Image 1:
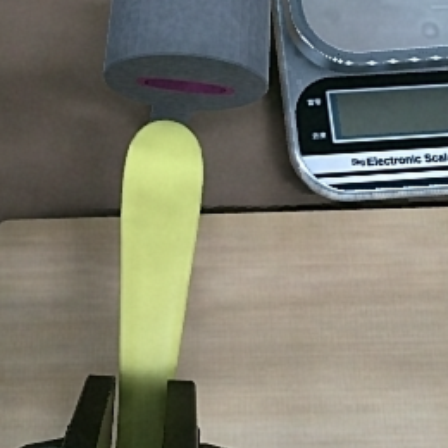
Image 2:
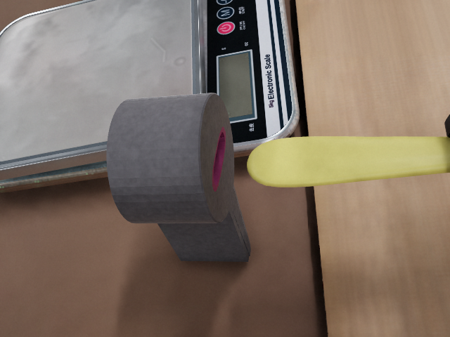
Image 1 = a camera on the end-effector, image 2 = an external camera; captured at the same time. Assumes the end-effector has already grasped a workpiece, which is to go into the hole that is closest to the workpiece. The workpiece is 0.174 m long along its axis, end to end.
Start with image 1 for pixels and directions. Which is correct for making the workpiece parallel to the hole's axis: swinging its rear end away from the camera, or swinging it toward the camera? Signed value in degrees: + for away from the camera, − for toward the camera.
1

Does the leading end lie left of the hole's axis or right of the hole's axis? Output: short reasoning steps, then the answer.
Leading end at (168, 120), hole at (185, 86)
Gap along the axis ≈ 12.1 mm
Pushed straight in, it lands at (171, 83)
Its miss has a component of 14.2 px left
Scale that way ≈ 3.22 px/mm
Offset = 14.2 / 3.22 = 4.4 mm
So: left

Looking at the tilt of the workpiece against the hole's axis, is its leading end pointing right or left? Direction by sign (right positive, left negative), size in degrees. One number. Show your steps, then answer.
Leading end at (168, 120)
50 mm back along its center line: (152, 293)
If it were straight, that would be at (154, 293)
The difference has a component of 1.3 px left
At about 3.61 px/mm, that's 1.3 / 3.61 = 0.4 mm
Its rear end leans asin(0.4 / 50) = 0° that way
So: 0
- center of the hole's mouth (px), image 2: (219, 157)
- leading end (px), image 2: (247, 163)
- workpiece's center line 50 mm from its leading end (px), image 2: (384, 158)
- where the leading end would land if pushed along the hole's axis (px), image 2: (216, 164)
